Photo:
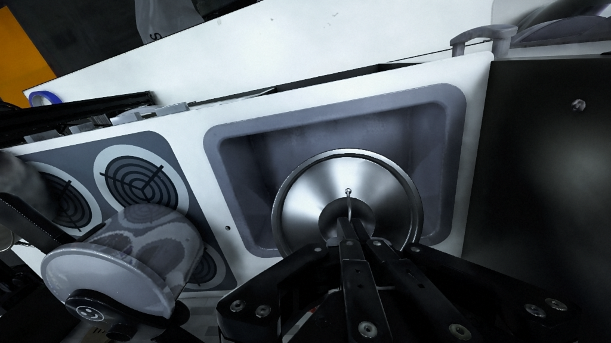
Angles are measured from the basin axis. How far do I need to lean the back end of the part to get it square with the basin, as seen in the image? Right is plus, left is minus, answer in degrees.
-5°
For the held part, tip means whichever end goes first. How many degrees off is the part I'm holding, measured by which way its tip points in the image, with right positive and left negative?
-5°
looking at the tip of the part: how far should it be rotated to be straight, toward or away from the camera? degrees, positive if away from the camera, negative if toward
-15°
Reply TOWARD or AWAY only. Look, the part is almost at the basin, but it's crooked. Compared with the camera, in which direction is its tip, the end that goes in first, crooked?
AWAY
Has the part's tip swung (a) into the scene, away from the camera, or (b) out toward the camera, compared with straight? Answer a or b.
a
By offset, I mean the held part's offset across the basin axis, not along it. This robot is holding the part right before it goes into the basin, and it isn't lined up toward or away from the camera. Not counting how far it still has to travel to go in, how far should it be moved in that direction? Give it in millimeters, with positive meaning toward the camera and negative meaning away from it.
-11 mm
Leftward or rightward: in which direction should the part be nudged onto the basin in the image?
Leftward
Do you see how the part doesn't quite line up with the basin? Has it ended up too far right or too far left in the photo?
It's ended up too far right.
